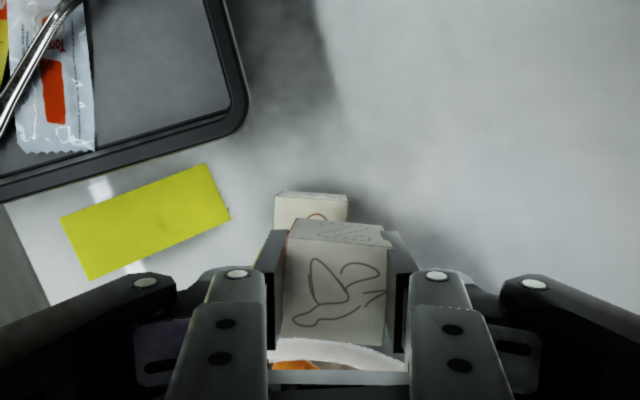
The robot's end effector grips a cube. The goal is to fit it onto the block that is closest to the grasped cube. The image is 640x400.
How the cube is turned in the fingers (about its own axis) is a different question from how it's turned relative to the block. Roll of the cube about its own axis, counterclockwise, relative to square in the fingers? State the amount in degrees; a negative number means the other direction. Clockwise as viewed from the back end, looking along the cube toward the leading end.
-5
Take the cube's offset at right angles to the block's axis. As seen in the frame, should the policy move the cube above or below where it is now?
Above
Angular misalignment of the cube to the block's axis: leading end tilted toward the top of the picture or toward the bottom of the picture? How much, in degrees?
Up, 3 deg
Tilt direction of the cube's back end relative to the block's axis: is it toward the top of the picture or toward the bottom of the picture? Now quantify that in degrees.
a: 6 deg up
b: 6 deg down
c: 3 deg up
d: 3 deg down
d
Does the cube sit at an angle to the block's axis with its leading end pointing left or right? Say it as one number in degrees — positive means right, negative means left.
0
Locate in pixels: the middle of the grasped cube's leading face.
[335, 262]
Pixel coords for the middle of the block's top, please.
[309, 234]
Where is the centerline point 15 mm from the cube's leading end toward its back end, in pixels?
[335, 276]
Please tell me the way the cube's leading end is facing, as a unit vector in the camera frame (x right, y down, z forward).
[0.04, -0.14, 0.99]
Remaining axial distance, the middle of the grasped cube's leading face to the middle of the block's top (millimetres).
Can't tell exactly when looking along the axis: probably 17 to 36 mm. A look from the side would help.
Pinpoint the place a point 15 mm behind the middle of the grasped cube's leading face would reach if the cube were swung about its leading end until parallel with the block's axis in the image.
[335, 273]
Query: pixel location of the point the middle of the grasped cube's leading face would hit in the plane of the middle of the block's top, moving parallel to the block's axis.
[335, 248]
